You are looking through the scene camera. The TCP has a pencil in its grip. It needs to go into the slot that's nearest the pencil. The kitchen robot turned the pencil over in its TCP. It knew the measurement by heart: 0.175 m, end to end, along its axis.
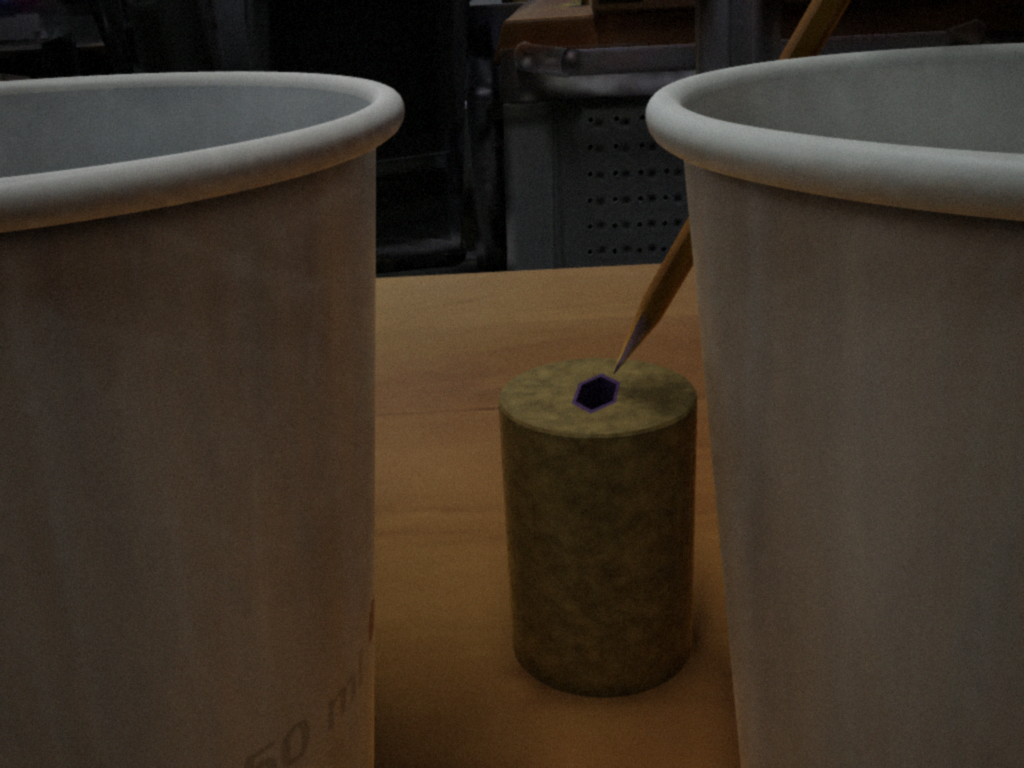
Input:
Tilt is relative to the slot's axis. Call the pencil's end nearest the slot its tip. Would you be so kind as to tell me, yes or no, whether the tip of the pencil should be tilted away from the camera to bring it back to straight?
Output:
No
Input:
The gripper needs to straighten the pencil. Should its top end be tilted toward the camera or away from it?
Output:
away
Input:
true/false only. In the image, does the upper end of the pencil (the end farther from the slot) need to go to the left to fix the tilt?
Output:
true
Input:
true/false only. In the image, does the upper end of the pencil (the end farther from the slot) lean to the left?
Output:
false
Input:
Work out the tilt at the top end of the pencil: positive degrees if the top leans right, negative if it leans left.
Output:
+25°
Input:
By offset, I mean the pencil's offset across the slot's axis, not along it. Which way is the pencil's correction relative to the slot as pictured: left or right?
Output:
Left
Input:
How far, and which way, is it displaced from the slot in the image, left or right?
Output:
3.0 mm right
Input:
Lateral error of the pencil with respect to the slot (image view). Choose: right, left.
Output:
Right
